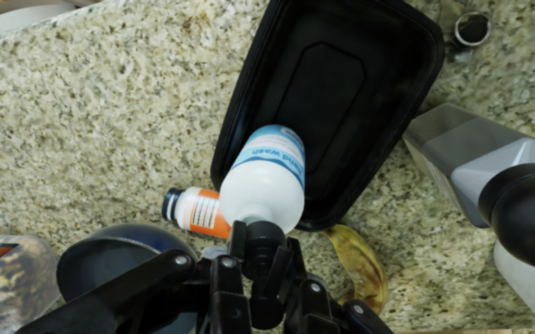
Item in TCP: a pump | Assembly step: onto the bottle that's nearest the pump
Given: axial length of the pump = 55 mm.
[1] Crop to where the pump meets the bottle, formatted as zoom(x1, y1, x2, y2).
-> zoom(180, 144, 370, 334)
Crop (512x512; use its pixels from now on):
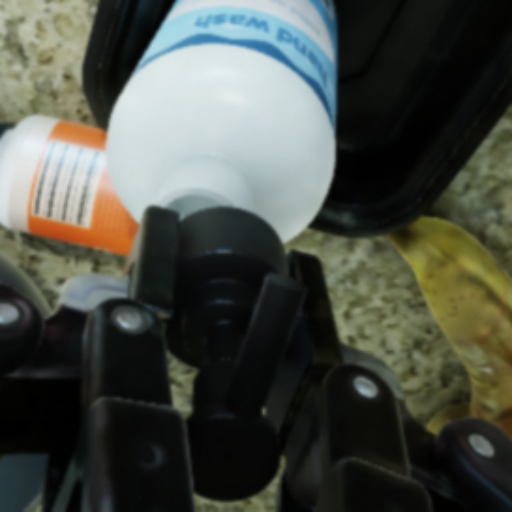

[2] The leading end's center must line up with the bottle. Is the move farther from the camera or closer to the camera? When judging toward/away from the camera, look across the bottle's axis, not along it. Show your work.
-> Leading end at (222, 262), bottle at (198, 229)
Gap along the axis ≈ 20.4 mm
Pushed straight on, it lands at (234, 209)
Its miss has a component of 28.8 px closer to the camera
Scale that way ≈ 3.39 px/mm
Offset = 28.8 / 3.39 = 8.5 mm
Answer: Farther

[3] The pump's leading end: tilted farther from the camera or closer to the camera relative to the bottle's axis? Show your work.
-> Leading end at (222, 262)
50 mm back along its center line: (226, 437)
If it were straight, that would be at (179, 465)
The difference has a component of 33.8 px closer to the camera
At about 4.52 px/mm, that's 33.8 / 4.52 = 7.5 mm
Its rear end leans asin(7.5 / 50) = 9° that way, so its leading end points farther from the camera
Answer: Farther

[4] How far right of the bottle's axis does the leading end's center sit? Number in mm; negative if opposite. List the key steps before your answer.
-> Leading end at (222, 262), bottle at (198, 229)
Gap along the axis ≈ 20.4 mm
Pushed straight on, it lands at (234, 209)
Its miss has a component of 30.1 px right
Scale that way ≈ 4.11 px/mm
Offset = 30.1 / 4.11 = 7.3 mm
Answer: 7.3
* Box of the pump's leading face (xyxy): [159, 205, 286, 317]
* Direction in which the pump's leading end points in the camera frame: [-0.03, -0.28, 0.96]
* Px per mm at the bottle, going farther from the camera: 3.3
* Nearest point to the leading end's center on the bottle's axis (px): (182, 284)
